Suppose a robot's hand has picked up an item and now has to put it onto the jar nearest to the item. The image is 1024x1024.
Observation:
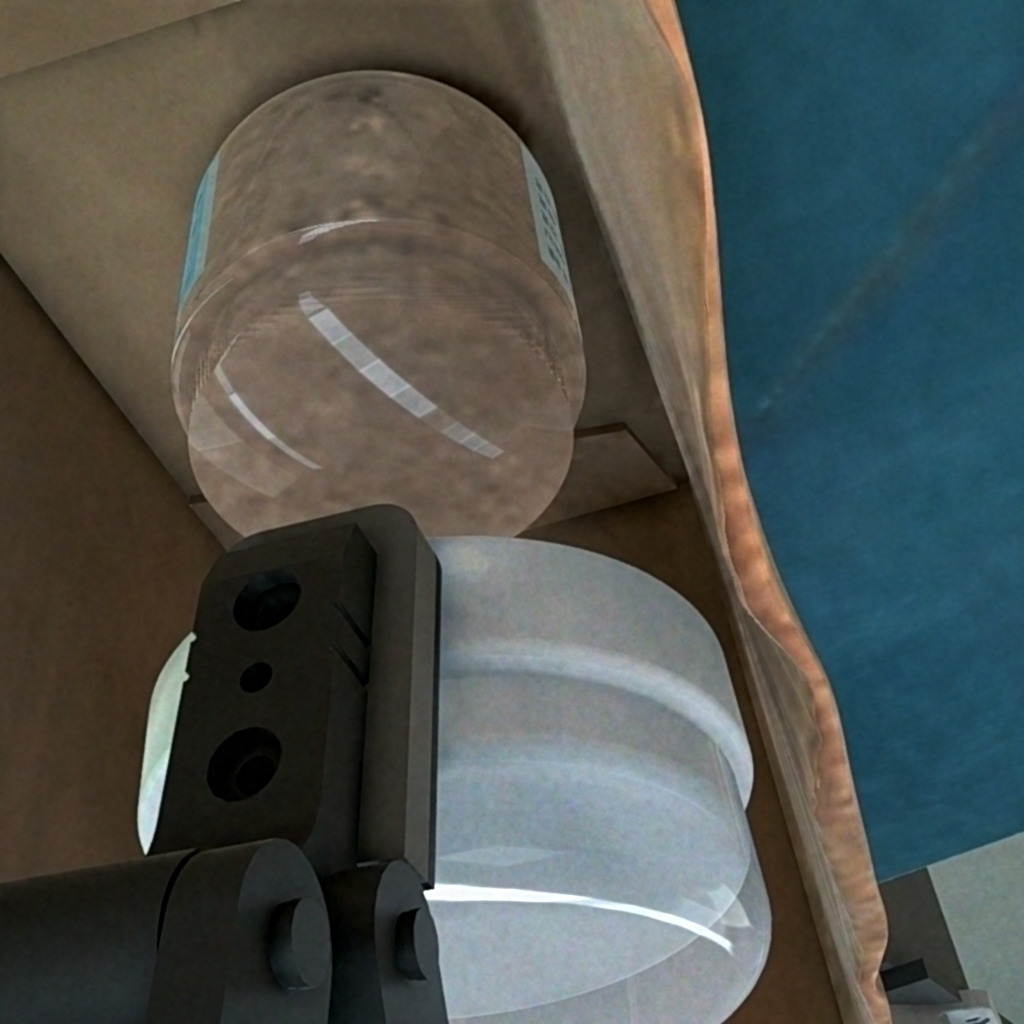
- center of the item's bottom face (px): (445, 724)
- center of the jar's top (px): (384, 455)
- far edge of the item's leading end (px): (447, 858)
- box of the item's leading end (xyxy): [149, 535, 725, 860]
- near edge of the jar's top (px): (374, 300)
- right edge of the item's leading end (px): (722, 704)
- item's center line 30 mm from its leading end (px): (464, 961)
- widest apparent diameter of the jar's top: 384 px
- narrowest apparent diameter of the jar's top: 276 px
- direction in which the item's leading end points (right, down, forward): [-0.11, -0.73, 0.67]
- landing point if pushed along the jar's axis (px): (426, 418)
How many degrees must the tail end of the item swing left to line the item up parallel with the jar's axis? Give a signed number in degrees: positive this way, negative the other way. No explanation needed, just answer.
1.0
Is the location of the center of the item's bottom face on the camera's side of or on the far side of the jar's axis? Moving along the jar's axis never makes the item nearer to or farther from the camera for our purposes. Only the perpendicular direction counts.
camera's side
